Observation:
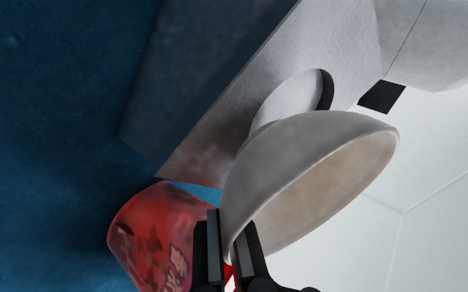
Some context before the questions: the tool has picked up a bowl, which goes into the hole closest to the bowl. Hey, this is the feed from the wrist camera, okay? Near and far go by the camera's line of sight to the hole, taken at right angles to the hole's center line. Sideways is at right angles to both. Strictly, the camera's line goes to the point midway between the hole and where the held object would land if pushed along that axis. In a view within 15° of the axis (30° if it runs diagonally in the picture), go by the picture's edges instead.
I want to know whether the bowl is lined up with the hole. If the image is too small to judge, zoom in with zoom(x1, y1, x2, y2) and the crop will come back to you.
zoom(120, 0, 390, 270)
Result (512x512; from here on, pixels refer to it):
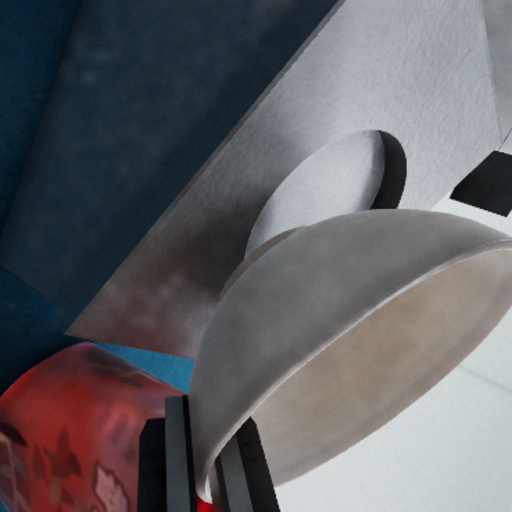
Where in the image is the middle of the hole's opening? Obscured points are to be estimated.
(328, 226)
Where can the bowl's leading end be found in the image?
(278, 284)
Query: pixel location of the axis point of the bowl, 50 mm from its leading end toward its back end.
(364, 389)
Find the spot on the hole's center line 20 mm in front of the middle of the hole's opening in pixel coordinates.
(361, 256)
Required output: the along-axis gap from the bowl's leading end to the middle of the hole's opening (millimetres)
10 mm
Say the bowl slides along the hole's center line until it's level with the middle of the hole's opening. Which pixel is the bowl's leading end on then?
(265, 268)
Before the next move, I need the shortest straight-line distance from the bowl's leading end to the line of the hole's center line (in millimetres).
31 mm
